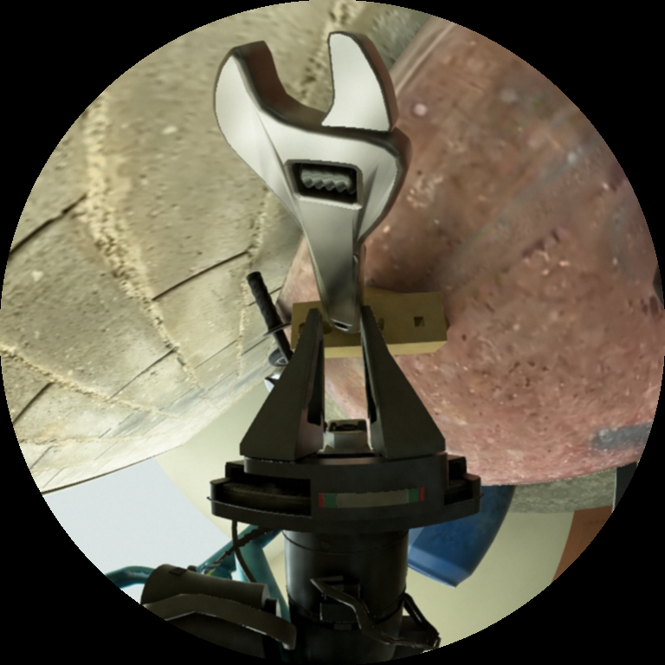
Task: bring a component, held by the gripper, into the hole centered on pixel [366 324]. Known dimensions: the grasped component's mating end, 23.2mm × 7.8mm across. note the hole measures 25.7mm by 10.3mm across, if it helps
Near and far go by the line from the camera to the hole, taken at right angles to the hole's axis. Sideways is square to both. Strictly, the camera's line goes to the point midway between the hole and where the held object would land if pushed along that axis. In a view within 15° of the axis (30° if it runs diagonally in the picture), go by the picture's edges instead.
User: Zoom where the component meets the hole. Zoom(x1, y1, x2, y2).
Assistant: zoom(280, 250, 410, 380)
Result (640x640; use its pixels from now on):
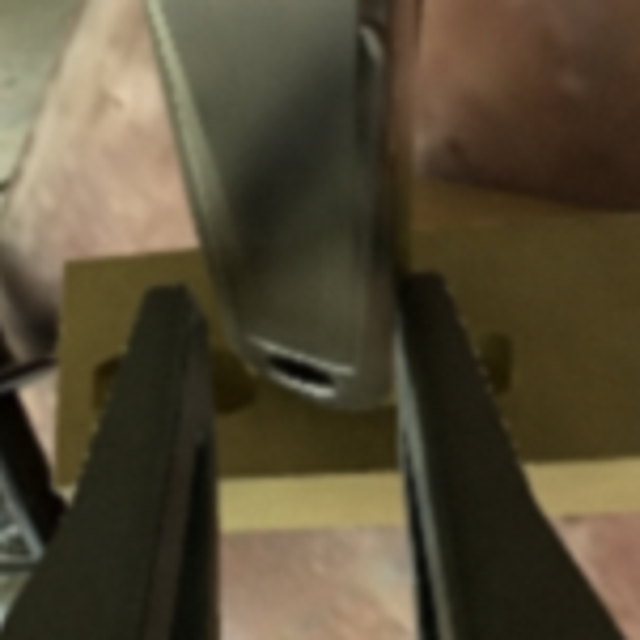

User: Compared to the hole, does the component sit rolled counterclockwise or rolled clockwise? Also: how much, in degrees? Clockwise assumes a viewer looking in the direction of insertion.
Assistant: 21.2° clockwise

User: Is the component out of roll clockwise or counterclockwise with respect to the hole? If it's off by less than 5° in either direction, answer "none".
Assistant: clockwise

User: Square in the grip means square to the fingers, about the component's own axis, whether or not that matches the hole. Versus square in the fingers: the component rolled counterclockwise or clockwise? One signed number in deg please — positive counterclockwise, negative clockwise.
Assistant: -23.0

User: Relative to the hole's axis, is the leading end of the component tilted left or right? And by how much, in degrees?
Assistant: 7.9° left

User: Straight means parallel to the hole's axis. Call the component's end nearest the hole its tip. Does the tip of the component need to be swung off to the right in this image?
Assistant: Yes.
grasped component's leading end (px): (318, 383)
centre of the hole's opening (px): (424, 367)
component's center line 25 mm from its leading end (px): (312, 321)
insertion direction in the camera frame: [0.22, 0.26, 0.94]
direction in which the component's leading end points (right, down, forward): [0.08, 0.28, 0.96]
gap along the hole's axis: 1.1 mm
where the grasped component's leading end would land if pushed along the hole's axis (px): (319, 385)
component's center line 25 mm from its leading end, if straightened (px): (284, 327)
